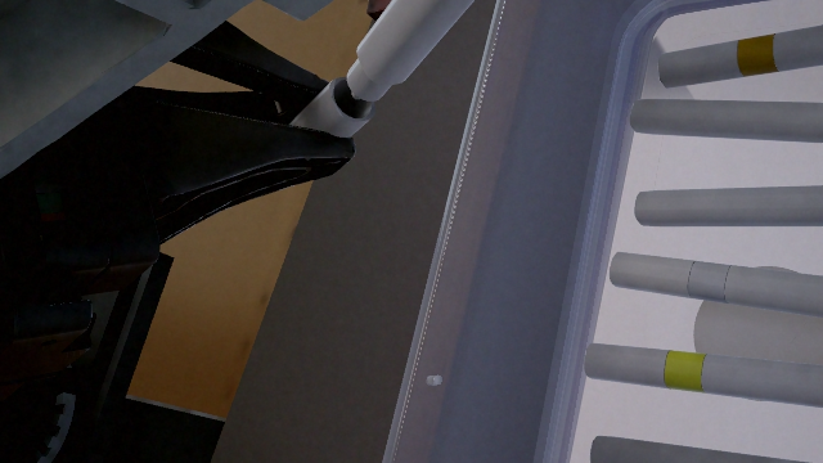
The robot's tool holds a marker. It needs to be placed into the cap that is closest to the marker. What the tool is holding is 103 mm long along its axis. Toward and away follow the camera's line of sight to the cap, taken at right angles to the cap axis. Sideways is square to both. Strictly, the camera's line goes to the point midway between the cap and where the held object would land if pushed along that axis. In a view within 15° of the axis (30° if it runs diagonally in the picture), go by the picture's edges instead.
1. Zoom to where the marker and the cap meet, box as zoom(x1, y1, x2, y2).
zoom(310, 0, 450, 140)
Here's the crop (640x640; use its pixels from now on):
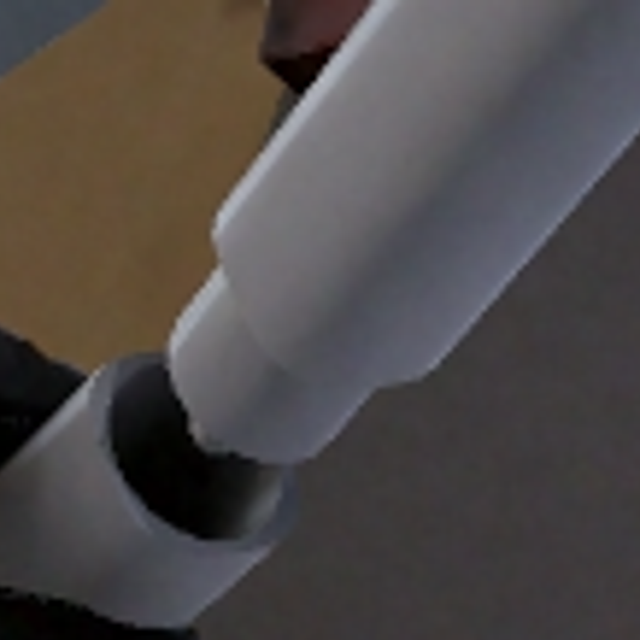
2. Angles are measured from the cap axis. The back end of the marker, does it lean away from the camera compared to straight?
No
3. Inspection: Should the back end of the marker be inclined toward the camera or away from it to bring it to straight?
The back end should be inclined 1.8° away from the camera.
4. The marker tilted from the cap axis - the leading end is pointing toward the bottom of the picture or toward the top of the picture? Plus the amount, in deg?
5.4° down
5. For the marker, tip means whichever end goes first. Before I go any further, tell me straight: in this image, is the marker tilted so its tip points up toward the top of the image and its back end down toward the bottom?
No
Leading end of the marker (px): (206, 441)
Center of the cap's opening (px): (195, 451)
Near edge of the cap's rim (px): (141, 502)
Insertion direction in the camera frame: [-0.55, 0.35, 0.76]
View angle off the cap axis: 43.1°
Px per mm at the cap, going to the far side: 13.2
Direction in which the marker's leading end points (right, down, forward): [-0.47, 0.40, 0.79]
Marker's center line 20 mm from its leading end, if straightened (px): (401, 258)
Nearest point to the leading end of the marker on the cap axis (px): (203, 444)
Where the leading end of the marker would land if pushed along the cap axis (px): (199, 448)
